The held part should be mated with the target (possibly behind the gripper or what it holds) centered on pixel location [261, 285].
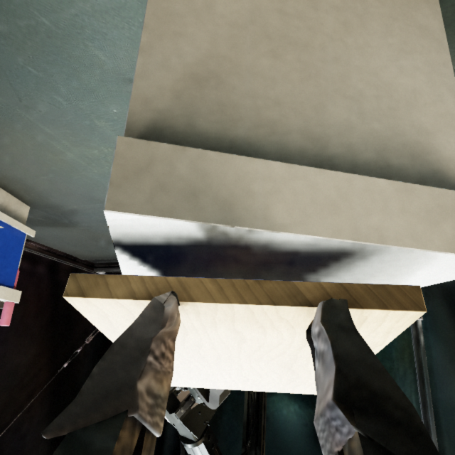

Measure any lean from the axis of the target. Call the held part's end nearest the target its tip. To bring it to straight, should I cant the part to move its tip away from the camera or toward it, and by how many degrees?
Tip toward the camera, 14°

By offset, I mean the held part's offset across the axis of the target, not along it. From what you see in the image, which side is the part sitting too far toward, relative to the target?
The left

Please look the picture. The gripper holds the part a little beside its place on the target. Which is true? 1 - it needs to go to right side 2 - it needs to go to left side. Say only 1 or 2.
1

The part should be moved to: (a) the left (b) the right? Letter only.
b
